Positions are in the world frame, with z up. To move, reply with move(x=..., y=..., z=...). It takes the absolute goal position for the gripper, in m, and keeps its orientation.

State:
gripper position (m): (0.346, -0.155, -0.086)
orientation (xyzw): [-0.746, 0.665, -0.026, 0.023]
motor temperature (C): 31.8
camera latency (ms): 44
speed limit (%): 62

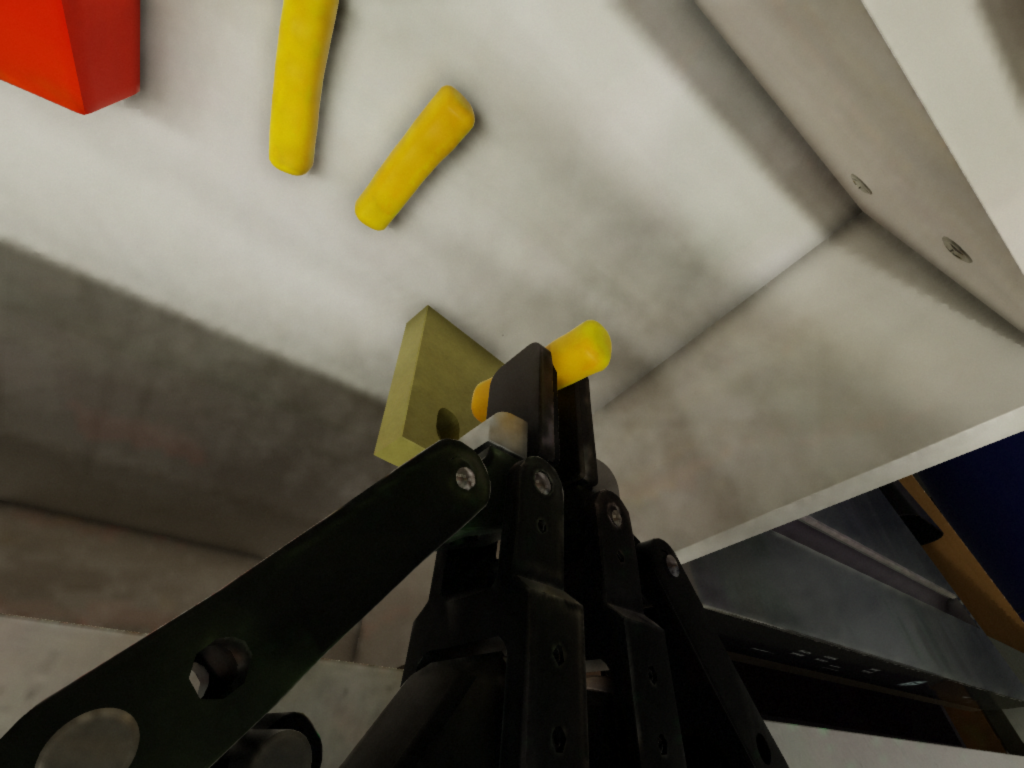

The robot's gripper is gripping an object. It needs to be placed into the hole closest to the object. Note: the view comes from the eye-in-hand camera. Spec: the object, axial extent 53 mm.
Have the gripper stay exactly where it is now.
move(x=0.346, y=-0.155, z=-0.086)
